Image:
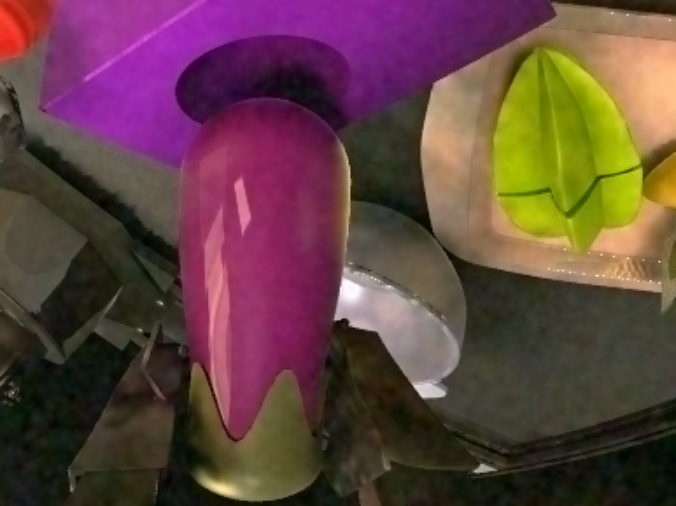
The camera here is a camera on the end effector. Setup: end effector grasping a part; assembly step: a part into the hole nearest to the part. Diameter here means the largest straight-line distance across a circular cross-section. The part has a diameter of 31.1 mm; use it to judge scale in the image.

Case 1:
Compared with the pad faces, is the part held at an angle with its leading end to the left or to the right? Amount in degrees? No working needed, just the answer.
1 degree right
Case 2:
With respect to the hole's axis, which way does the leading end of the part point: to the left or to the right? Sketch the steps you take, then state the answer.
Leading end at (268,102)
50 mm back along its center line: (257,368)
If it were straight, that would be at (305,366)
The difference has a component of 50.1 px to the left
At about 6.12 px/mm, that's 50.1 / 6.12 = 8.2 mm
Its rear end leans asin(8.2 / 50) = 9° that way, so its leading end points to the right
So: right
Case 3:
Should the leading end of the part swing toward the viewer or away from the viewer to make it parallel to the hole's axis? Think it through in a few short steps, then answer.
If it were straight, the part would be seen about 58° from end-on
It's seen about 70° from end-on
Its rear end leans 70 - 58 = 12° away from the viewer, so its leading end points toward the viewer
So: away
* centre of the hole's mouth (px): (264,90)
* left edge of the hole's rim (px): (176,101)
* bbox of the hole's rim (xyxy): [175, 35, 351, 133]
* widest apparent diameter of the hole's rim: 178 px
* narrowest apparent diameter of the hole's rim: 96 px
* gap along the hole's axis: 2.7 mm
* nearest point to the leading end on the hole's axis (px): (265,102)
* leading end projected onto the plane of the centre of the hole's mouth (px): (266,90)
